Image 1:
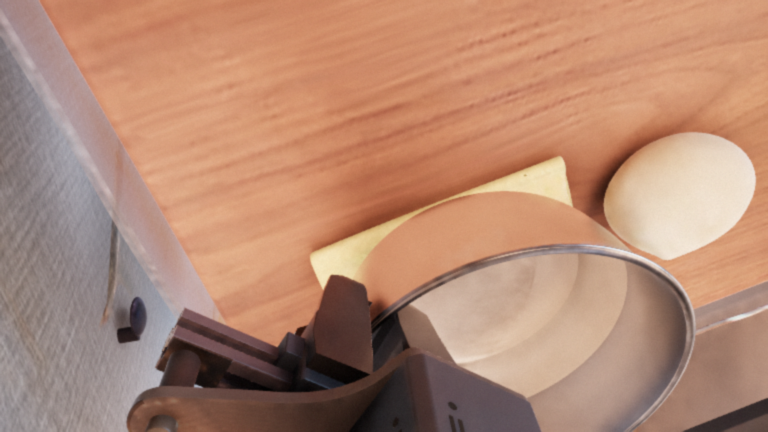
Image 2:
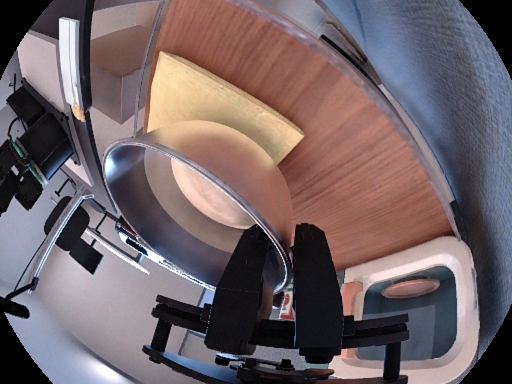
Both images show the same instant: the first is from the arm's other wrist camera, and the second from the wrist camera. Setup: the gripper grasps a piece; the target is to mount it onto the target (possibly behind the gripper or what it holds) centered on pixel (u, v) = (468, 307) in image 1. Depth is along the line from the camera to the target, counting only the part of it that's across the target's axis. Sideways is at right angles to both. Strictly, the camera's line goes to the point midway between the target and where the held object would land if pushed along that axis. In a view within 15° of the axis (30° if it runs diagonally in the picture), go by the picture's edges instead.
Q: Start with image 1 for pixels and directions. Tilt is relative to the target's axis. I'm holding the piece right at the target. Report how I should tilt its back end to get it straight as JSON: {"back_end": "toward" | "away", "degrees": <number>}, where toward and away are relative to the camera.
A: {"back_end": "toward", "degrees": 6}

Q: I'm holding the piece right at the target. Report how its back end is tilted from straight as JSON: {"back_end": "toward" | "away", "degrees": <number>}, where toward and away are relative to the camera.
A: {"back_end": "away", "degrees": 6}

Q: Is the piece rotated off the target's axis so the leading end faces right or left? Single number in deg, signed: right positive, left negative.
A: 6

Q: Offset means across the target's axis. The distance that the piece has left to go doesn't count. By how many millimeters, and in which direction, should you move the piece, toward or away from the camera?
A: 26.1 mm away from the camera

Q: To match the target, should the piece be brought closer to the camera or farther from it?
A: Farther
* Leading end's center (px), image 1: [470, 287]
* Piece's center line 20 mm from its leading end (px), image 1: [486, 326]
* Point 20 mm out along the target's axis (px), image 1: [484, 337]
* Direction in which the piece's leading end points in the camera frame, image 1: [-0.17, -0.59, 0.79]
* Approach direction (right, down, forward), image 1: [-0.20, -0.47, 0.86]
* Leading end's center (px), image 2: [220, 185]
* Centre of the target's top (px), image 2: [201, 146]
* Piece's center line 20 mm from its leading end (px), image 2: [205, 205]
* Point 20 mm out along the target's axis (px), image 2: [187, 164]
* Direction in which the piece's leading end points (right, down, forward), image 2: [0.35, -0.64, 0.69]
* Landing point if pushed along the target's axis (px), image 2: [231, 165]
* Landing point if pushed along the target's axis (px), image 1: [454, 259]

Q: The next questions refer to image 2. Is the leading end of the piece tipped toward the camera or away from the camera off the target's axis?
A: Away

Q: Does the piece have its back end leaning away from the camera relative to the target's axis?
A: No
